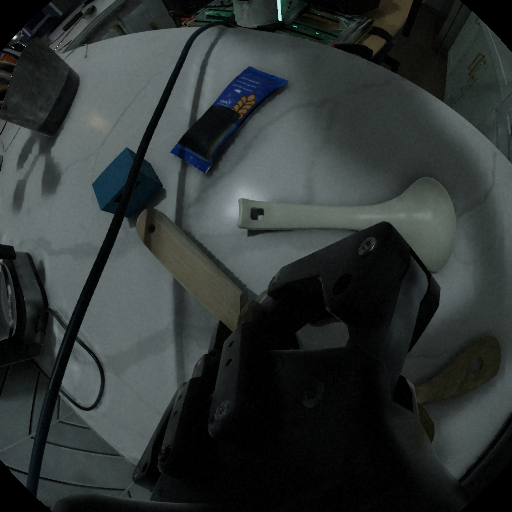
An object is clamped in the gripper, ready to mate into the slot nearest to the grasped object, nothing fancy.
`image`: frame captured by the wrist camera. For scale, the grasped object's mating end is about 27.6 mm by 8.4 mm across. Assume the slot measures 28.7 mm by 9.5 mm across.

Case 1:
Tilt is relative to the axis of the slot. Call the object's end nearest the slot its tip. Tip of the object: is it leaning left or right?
Left.

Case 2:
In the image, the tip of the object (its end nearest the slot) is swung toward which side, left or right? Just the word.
left

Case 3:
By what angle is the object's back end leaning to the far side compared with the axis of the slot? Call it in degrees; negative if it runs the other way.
-11

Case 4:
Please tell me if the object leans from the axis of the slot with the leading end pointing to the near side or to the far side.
far side
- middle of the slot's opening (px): (127, 192)
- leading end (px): (142, 215)
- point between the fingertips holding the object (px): (242, 316)
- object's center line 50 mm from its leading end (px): (176, 253)
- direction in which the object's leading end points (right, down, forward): [-0.73, -0.64, 0.24]
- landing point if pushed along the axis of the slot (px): (130, 189)
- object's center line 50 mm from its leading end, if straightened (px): (169, 265)
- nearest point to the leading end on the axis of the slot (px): (139, 217)
